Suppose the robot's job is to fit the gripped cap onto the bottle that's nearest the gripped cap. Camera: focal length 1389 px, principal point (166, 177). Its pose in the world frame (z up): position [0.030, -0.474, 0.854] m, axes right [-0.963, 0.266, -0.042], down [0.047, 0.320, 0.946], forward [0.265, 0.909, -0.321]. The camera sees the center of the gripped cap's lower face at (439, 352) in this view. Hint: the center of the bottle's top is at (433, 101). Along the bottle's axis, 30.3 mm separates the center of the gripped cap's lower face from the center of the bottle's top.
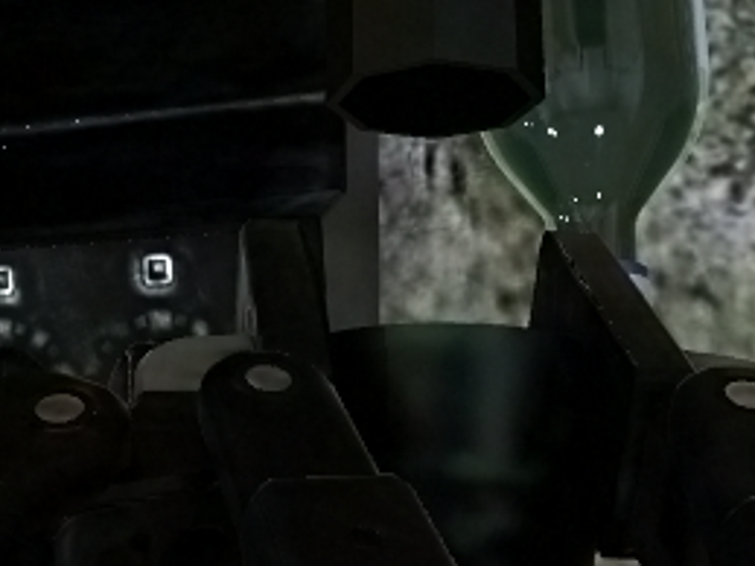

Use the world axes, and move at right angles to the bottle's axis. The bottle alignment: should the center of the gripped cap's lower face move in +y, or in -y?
+y
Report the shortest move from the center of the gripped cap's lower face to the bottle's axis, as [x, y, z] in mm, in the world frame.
[0.2, 1.6, 0.0]
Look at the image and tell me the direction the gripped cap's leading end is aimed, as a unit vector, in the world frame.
[0.01, -0.01, -1.00]
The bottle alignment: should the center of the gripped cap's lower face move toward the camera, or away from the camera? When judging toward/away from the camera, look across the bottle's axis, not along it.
away
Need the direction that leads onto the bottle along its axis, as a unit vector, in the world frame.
[0.00, 0.00, -1.00]
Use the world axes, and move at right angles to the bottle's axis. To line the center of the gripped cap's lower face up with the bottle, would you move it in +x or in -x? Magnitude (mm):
0.2 mm +x
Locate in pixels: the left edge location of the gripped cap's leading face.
(299, 353)
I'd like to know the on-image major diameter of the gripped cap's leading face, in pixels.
284
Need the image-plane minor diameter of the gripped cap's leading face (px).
56
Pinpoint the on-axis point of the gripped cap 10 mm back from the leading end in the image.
(441, 444)
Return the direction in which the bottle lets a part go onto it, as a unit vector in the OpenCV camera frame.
[0.04, -0.95, 0.32]
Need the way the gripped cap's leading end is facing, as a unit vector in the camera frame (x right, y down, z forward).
[0.03, -0.95, 0.32]
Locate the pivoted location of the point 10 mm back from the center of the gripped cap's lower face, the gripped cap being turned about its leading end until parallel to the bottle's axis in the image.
(441, 444)
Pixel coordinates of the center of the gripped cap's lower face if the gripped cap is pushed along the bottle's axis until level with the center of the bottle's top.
(433, 96)
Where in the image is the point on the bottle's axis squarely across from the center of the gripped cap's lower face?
(438, 355)
